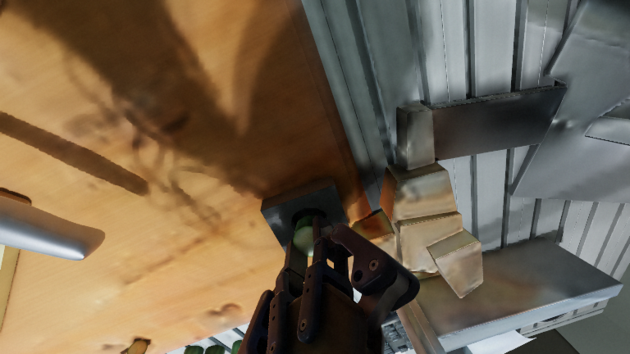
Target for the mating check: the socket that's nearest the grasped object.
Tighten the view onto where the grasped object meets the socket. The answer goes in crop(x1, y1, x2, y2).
crop(290, 170, 390, 270)
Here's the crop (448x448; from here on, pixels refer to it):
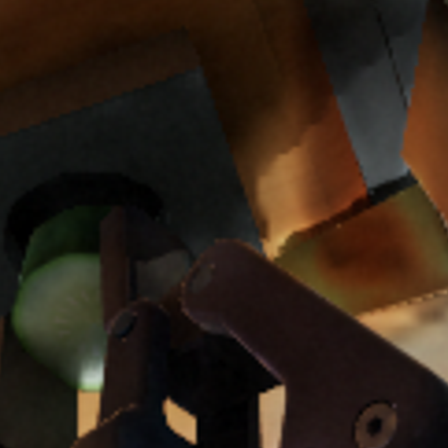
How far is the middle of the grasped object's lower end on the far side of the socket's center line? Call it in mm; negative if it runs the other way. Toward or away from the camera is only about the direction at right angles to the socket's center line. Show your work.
Leading end at (98, 271), socket at (86, 237)
Gap along the axis ≈ 6.7 mm
Pushed straight in, it lands at (95, 253)
Its miss has a component of 16.6 px further from the camera
Scale that way ≈ 3.21 px/mm
Offset = 16.6 / 3.21 = 5.2 mm
Answer: 5.2
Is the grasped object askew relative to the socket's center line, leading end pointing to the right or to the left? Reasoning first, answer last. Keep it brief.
Leading end at (98, 271)
10 mm back along its center line: (96, 296)
If it were straight, that would be at (103, 302)
The difference has a component of 6.3 px to the left
At about 4.45 px/mm, that's 6.3 / 4.45 = 1.4 mm
Its tail end leans asin(1.4 / 10) = 8° that way, so its leading end points to the right
Answer: Right
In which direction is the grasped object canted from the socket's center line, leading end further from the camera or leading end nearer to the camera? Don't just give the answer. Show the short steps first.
Leading end at (98, 271)
10 mm back along its center line: (96, 296)
If it were straight, that would be at (103, 302)
The difference has a component of 6.0 px nearer to the camera
At about 3.3 px/mm, that's 6.0 / 3.3 = 1.8 mm
Its tail end leans asin(1.8 / 10) = 10° that way, so its leading end points further from the camera
Answer: Further
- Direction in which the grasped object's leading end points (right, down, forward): [0.05, -0.30, 0.95]
